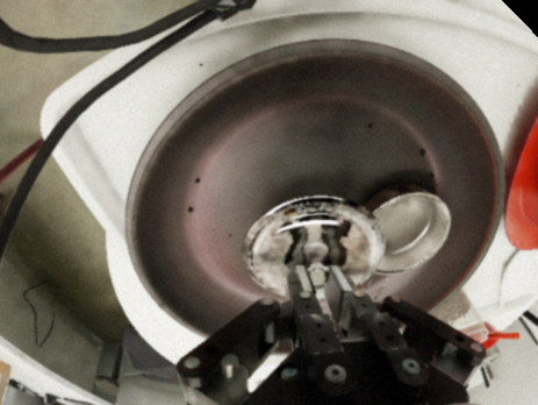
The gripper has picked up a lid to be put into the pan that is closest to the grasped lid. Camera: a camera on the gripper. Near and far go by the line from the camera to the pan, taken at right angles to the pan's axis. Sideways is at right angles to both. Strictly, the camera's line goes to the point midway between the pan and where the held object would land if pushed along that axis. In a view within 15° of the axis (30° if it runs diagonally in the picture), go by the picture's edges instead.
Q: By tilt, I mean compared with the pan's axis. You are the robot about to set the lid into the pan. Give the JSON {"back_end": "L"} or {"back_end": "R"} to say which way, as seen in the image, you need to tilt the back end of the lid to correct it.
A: {"back_end": "R"}

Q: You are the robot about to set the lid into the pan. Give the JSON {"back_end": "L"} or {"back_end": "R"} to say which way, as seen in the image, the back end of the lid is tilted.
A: {"back_end": "L"}

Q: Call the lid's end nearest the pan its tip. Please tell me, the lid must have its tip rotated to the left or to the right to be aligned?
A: To the left.

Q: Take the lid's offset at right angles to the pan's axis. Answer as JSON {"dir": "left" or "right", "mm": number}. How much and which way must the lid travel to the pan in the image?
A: {"dir": "right", "mm": 12.7}

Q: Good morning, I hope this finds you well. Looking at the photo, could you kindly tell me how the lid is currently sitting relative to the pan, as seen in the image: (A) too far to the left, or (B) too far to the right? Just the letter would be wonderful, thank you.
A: A

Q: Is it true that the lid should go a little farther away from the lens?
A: Yes

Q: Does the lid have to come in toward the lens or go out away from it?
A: out
